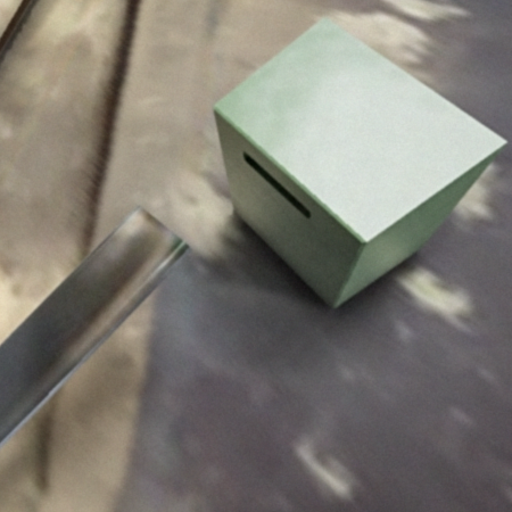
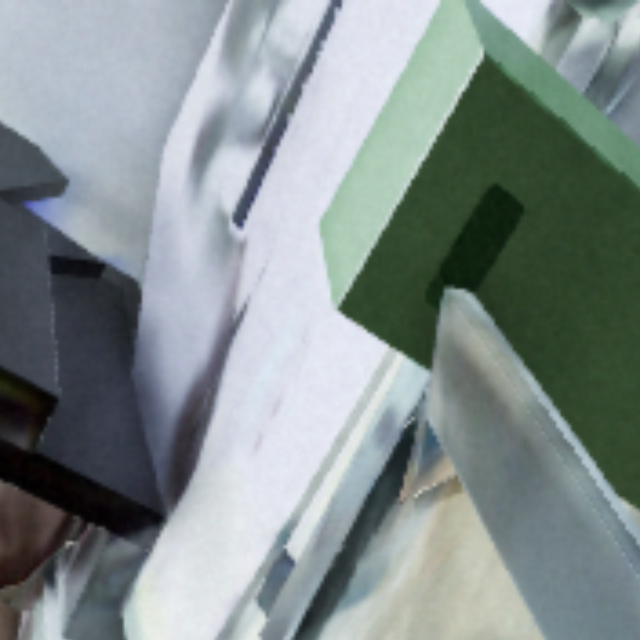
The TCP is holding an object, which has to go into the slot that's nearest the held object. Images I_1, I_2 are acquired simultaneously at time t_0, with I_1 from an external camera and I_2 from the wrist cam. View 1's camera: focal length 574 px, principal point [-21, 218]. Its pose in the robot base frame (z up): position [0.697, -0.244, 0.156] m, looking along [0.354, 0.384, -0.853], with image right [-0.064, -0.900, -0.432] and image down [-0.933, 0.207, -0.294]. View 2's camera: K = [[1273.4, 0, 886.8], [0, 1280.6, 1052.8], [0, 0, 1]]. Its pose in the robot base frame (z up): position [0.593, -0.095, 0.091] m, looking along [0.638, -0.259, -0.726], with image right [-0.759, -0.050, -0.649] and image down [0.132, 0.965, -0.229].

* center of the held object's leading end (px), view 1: [164, 226]
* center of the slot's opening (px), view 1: [275, 184]
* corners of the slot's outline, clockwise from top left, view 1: [242, 149], [311, 212], [309, 220], [243, 159]
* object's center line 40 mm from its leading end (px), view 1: [46, 346]
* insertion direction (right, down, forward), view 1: [0.76, -0.63, -0.17]
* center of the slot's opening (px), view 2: [473, 254]
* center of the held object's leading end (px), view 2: [449, 357]
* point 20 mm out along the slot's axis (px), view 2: [494, 318]
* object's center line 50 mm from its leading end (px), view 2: [556, 536]
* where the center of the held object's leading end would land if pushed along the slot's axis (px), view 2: [427, 276]
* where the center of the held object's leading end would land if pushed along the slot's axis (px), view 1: [253, 157]
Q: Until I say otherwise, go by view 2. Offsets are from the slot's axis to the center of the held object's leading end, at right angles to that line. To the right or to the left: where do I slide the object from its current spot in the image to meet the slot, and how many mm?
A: To the right, 8 mm
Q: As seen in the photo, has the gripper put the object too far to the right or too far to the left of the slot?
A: It has put it too far to the left.
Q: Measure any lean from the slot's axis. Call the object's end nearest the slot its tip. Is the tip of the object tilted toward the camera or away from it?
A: away
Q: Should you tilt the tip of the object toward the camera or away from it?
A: toward
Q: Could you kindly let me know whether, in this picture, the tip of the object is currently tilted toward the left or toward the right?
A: The tip is tilted toward the left.
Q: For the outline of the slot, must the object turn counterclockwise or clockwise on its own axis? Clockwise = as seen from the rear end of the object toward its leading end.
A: clockwise
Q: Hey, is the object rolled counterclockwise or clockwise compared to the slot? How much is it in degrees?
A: counterclockwise, 20.2 degrees
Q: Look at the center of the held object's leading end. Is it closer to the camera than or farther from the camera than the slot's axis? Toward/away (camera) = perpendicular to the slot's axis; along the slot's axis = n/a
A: farther
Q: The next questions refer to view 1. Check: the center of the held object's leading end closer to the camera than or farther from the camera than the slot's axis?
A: closer
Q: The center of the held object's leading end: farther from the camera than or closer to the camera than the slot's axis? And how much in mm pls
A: closer, 2 mm
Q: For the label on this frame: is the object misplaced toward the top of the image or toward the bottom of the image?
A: Top
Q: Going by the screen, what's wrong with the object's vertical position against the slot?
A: It's high
